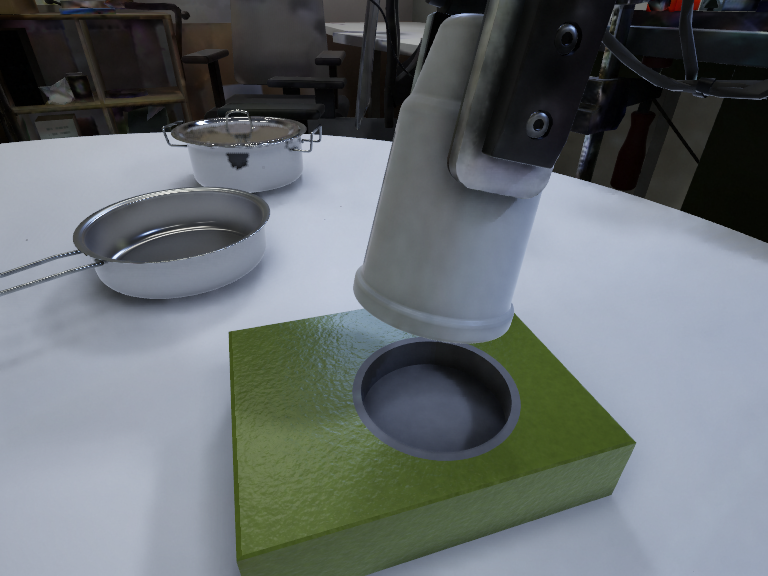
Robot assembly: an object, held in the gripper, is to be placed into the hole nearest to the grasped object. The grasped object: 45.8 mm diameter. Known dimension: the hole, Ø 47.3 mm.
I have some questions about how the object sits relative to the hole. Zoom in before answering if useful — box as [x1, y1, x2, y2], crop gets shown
[160, 60, 570, 470]
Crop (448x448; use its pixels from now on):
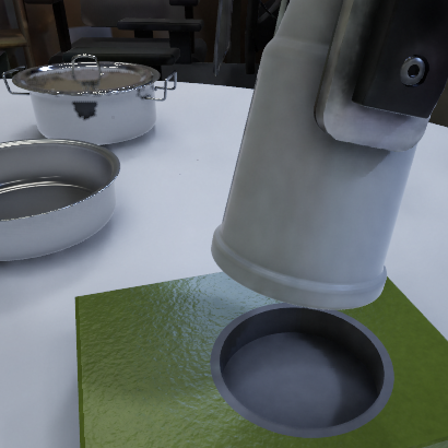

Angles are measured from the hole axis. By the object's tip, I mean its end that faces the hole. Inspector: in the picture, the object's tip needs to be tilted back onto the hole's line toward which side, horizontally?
Right

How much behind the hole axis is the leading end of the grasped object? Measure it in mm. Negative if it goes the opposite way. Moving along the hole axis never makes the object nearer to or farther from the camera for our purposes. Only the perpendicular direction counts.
3.5

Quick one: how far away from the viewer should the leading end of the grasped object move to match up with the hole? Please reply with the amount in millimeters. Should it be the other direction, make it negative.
-3.5

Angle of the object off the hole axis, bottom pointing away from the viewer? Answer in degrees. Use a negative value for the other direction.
-11
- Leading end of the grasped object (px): (295, 266)
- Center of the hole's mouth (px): (300, 359)
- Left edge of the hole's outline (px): (220, 350)
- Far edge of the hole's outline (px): (304, 308)
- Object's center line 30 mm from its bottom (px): (324, 155)
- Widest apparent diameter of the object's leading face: 175 px
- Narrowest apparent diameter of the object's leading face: 69 px
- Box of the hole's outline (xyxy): [219, 307, 384, 428]
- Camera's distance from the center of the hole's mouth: 14.7 cm
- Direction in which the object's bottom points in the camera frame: [-0.19, 0.90, 0.38]
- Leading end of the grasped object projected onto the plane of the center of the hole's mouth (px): (288, 349)
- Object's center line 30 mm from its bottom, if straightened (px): (304, 159)
